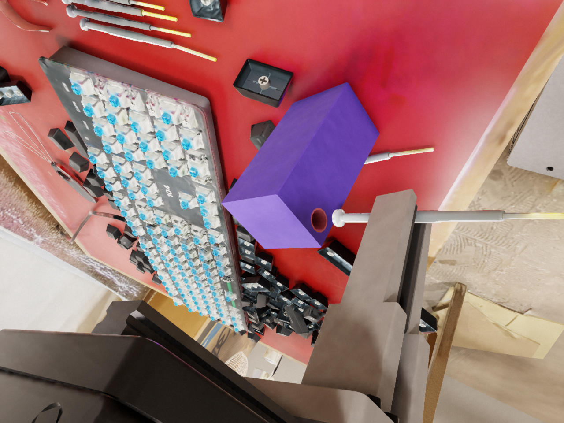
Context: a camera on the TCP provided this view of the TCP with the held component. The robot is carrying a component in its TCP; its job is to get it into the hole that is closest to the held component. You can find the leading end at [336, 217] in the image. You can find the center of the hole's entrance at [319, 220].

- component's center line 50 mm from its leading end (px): [461, 216]
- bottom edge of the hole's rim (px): [320, 230]
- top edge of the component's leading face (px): [336, 209]
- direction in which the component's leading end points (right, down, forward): [-0.69, 0.02, 0.72]
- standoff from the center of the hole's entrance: 12.6 mm
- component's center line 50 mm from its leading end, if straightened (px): [460, 207]
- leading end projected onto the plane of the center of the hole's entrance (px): [313, 219]
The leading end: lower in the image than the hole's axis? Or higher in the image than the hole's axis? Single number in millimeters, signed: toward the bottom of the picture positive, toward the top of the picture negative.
-0.3
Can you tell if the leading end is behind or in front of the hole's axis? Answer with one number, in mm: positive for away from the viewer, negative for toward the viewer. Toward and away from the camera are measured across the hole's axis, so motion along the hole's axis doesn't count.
-3.4
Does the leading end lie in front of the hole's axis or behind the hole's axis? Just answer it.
in front
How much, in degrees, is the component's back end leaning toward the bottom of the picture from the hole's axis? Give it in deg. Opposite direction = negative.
3
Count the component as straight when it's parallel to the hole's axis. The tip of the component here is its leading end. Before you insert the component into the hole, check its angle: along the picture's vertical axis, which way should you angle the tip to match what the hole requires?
Down
